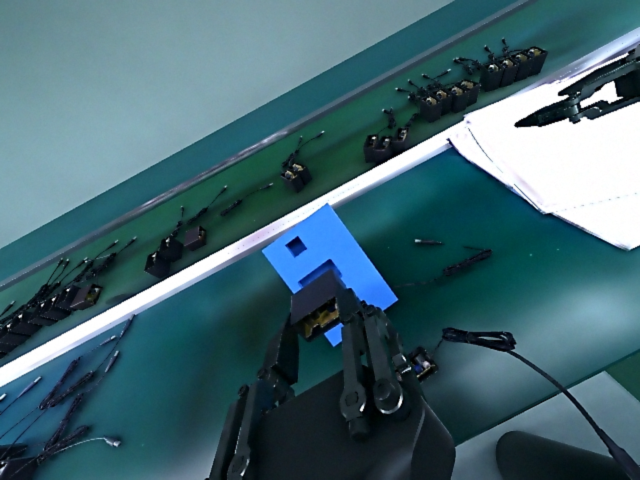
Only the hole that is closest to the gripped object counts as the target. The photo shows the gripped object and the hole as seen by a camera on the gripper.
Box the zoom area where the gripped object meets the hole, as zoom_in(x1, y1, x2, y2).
zoom_in(270, 240, 370, 340)
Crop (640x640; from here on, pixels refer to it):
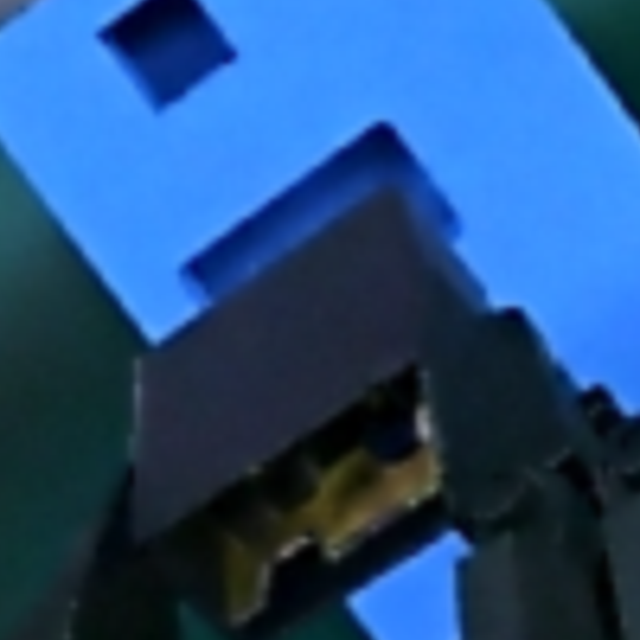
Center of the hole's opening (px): (321, 251)
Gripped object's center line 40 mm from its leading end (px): (341, 508)
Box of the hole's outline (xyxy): [171, 115, 469, 386]
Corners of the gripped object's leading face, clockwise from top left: (129, 356), (392, 172), (488, 288), (234, 459)
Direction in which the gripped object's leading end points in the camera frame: [-0.11, -0.37, 0.92]
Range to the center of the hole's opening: 26.9 cm
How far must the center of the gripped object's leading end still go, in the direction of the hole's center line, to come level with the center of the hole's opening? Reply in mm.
Can't tell exactly when looking along the axis: probably 40 to 68 mm. A side view would settle it.
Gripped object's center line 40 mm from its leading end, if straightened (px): (313, 410)
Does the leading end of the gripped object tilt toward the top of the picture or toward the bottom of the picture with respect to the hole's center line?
Up
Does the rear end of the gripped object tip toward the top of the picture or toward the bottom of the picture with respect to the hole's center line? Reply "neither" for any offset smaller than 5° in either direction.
Down
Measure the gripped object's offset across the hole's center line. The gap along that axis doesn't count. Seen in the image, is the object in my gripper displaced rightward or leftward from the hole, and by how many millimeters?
Leftward, 2.7 mm
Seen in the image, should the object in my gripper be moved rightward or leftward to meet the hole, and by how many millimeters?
Rightward, 2.7 mm
